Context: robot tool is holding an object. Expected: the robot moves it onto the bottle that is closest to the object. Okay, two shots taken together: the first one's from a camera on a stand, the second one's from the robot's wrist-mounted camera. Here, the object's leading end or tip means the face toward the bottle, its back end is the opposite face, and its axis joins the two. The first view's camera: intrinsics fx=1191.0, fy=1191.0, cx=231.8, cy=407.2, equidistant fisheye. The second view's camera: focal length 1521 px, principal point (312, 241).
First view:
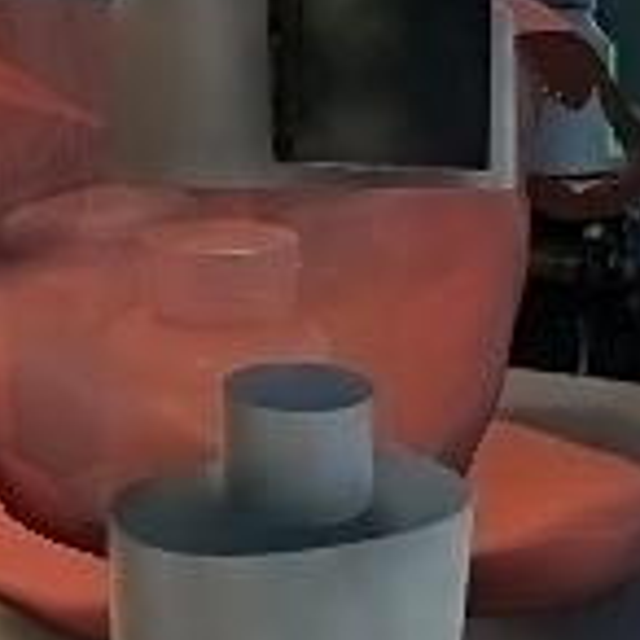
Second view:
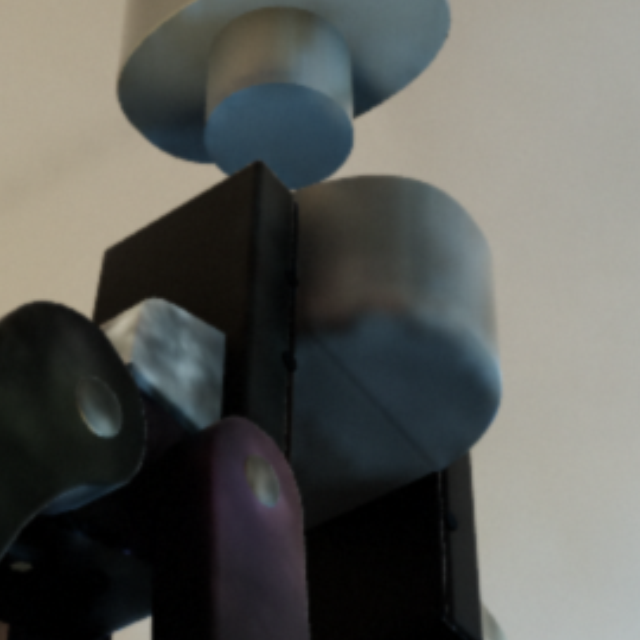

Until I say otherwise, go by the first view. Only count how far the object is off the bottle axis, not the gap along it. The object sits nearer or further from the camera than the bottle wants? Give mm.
Nearer, 2.5 mm.
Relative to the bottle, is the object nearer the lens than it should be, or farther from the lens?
Nearer
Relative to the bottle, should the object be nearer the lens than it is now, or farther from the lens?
Farther
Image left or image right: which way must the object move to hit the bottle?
Image left
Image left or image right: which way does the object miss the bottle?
Image right
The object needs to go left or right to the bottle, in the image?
Left
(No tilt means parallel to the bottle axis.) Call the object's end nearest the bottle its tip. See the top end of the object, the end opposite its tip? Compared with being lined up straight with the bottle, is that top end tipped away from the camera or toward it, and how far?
Away from the camera, 8 degrees.
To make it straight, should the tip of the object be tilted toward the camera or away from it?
The tip should be tilted 8° away from the camera.
